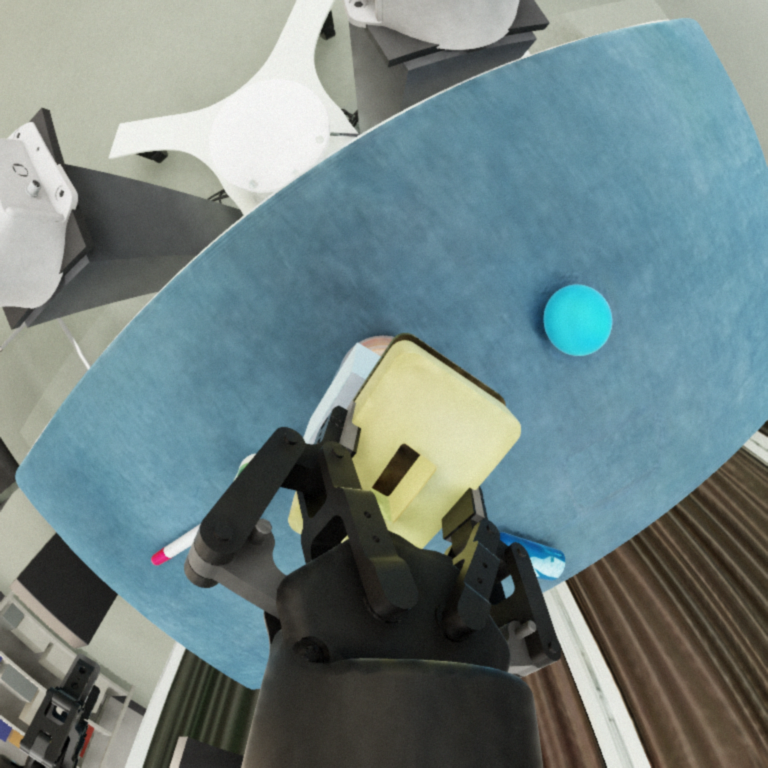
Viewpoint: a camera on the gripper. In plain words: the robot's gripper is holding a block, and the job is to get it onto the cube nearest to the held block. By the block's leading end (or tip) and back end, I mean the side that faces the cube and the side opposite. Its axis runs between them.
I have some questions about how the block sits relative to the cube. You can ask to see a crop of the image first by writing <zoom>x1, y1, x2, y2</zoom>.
<zoom>250, 200, 650, 600</zoom>
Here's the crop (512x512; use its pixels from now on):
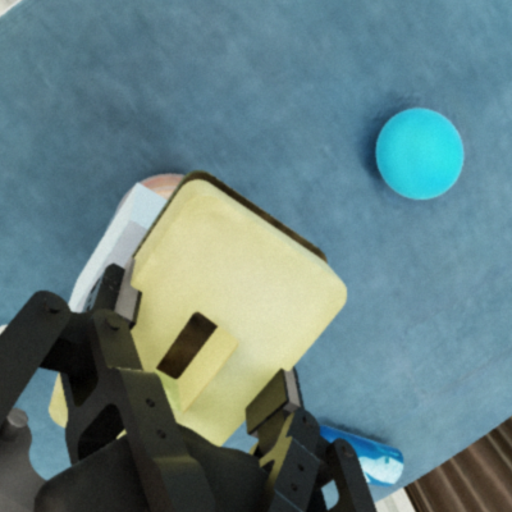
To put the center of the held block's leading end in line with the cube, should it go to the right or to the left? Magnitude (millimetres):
Left, 12.8 mm
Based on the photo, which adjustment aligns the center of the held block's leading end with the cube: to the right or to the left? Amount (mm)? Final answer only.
Left, 12.8 mm
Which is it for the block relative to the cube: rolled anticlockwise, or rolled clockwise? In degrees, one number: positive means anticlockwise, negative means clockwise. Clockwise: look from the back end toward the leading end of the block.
-1
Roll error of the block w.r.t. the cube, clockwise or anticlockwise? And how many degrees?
Clockwise, 1 deg
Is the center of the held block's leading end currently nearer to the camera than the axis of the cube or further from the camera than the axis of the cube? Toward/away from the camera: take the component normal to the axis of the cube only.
Nearer
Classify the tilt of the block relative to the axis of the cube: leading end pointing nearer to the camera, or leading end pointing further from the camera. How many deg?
0 deg
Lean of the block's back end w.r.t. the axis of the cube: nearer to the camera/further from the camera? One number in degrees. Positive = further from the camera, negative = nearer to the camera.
0
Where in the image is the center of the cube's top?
[157, 321]
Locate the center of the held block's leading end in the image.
[187, 318]
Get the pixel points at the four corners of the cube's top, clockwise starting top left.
[129, 217], [266, 297], [181, 404], [54, 341]
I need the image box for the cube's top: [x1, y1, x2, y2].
[54, 217, 266, 404]
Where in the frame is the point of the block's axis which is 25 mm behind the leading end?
[191, 351]
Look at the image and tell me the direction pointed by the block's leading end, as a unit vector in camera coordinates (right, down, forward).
[-0.03, -0.33, 0.94]
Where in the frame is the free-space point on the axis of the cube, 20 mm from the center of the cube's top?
[158, 344]
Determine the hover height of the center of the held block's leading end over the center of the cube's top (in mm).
17.0 mm
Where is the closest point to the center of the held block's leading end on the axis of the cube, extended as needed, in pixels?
[158, 341]
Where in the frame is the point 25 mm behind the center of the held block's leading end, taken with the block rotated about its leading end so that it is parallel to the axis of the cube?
[191, 350]
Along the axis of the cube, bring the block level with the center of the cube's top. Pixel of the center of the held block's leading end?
[185, 299]
